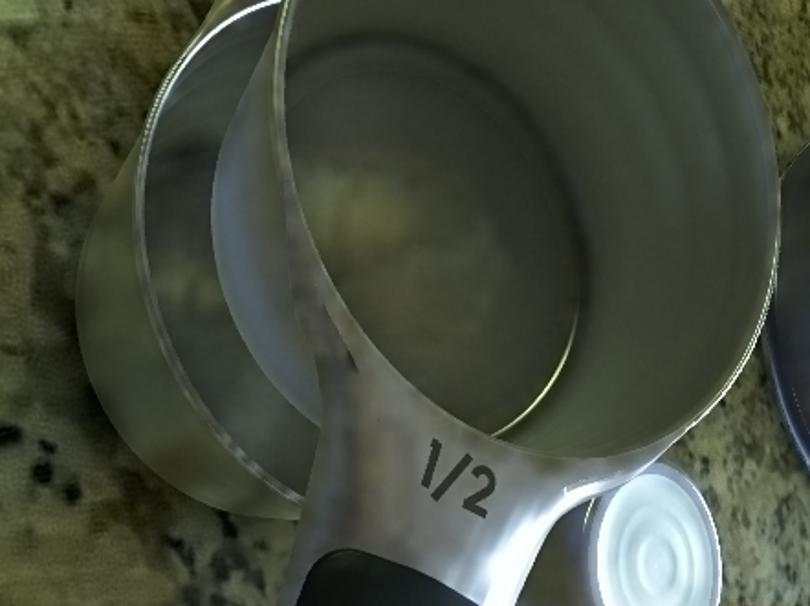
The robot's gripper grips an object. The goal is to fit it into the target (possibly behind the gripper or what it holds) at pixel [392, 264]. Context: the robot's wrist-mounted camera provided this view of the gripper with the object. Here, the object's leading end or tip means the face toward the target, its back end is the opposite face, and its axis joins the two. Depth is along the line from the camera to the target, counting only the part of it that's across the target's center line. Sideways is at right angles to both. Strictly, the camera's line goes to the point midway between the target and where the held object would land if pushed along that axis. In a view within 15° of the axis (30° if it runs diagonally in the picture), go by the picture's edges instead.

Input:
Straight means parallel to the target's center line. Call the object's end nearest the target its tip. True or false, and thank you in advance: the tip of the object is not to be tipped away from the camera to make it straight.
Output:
True
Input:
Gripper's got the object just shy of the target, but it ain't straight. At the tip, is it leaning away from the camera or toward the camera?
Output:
Away
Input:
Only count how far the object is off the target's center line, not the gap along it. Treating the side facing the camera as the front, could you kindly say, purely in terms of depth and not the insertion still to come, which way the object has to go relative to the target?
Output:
Toward the back
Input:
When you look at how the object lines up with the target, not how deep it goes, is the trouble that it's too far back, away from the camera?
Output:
No
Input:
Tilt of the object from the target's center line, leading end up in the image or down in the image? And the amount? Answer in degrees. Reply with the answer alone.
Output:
Down, 4 degrees
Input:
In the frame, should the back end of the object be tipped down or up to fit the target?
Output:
down
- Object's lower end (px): x=414, y=252
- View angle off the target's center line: 41 degrees
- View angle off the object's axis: 35 degrees
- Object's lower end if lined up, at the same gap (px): x=421, y=249
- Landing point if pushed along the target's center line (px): x=386, y=266
